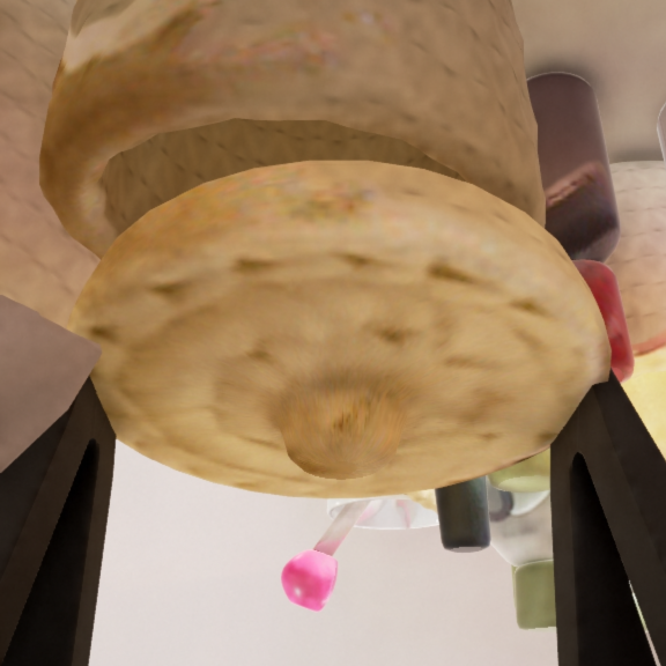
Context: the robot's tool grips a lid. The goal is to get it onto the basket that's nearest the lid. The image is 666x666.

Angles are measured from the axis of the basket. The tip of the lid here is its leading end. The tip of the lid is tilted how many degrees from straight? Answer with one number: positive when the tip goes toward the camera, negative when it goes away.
-6°

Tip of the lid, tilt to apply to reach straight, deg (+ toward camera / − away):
6°

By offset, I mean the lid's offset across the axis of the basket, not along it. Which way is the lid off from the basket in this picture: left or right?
right
